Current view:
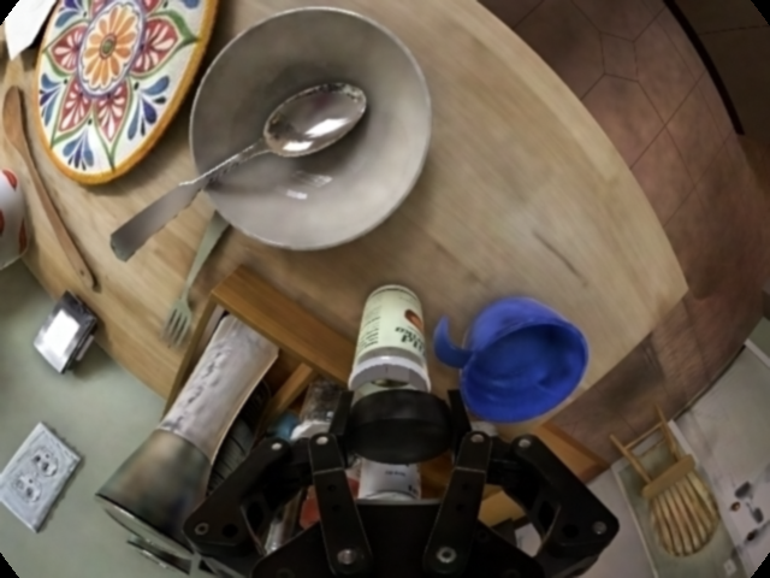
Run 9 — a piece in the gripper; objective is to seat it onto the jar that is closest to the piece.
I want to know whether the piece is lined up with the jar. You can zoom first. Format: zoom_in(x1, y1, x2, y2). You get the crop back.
zoom_in(300, 320, 490, 510)
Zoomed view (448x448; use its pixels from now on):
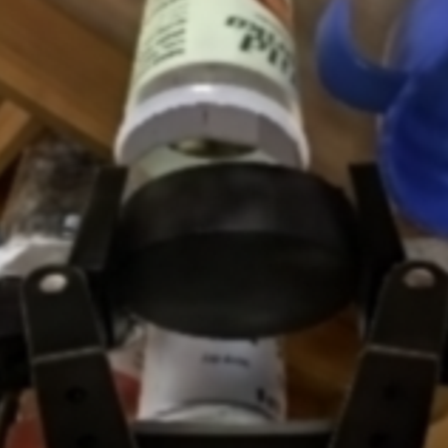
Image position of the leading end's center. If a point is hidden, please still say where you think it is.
(237, 230)
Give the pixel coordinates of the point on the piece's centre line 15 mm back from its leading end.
(237, 292)
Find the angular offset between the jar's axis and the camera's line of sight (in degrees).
47°
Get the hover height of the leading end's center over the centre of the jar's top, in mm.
13.5 mm
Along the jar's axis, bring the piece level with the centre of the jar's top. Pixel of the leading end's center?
(237, 186)
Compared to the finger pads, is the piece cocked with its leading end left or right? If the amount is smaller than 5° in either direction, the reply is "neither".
neither
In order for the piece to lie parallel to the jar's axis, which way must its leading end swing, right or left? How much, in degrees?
Right, 1°
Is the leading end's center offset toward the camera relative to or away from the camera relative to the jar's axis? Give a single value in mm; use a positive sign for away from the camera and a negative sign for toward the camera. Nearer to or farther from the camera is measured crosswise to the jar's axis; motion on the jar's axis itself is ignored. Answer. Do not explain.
-6.6
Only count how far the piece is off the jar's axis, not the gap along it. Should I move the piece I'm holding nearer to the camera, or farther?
I should move it farther.
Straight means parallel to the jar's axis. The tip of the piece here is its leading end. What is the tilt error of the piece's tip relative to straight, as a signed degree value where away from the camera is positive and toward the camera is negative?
-9°
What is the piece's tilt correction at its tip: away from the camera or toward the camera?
The tip needs 9° away from the camera.
